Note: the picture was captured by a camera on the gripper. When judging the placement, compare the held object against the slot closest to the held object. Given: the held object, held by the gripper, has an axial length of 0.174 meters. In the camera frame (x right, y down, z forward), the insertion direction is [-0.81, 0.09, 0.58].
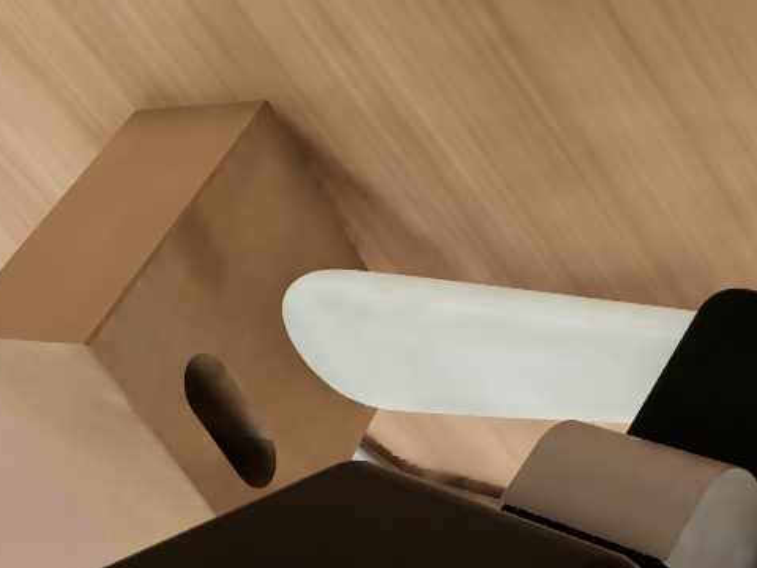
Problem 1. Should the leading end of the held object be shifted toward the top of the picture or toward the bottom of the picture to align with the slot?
down

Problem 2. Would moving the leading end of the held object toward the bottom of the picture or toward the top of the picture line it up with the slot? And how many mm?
12.2 mm down

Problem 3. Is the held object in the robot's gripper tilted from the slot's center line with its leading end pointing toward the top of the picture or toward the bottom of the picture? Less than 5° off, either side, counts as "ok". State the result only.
ok

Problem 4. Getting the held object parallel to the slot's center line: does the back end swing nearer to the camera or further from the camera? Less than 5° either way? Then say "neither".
neither

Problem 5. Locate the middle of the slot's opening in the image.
[232, 422]

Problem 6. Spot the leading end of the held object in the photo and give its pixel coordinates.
[297, 335]

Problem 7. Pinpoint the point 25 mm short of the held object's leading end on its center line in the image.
[448, 348]

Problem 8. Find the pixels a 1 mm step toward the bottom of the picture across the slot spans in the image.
7.5

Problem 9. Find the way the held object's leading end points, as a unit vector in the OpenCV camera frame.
[-0.79, 0.08, 0.60]

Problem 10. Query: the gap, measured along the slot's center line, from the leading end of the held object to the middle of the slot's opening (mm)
10.8

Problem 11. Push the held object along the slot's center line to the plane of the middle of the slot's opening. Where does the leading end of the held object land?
[239, 332]

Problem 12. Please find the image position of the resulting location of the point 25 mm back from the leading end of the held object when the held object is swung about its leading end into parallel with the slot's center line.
[450, 344]

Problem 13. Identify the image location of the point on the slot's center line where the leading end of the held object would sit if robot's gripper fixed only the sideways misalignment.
[291, 428]
